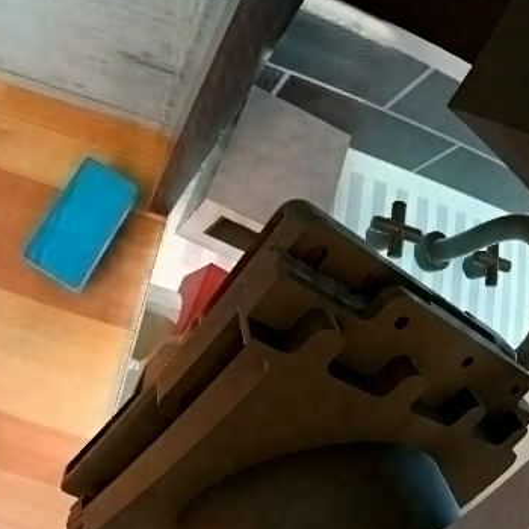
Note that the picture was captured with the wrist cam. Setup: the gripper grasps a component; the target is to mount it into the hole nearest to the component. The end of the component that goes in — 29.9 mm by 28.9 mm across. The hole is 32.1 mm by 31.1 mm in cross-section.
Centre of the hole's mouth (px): x=246, y=241
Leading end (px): x=225, y=284
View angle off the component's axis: 69°
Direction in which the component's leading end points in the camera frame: [0.36, -0.76, 0.54]
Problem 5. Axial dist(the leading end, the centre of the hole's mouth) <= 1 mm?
No
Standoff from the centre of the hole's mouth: 22.3 mm
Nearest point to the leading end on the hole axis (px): x=229, y=286
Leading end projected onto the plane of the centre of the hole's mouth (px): x=242, y=239
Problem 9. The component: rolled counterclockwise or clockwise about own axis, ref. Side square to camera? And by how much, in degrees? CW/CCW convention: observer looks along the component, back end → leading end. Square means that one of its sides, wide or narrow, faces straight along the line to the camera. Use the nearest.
22° clockwise
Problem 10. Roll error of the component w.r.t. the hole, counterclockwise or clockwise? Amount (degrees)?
9° clockwise
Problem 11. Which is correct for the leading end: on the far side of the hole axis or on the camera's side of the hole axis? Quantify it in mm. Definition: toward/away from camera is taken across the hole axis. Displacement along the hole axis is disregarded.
Hard to tell from this view: probably between 6.0 mm to the camera's side and 5.0 mm to the far side. I'd look again from closer, or from another side.
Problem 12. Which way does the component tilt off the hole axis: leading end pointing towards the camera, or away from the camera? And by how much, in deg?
9° away
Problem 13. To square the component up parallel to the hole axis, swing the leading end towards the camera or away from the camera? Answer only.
Towards
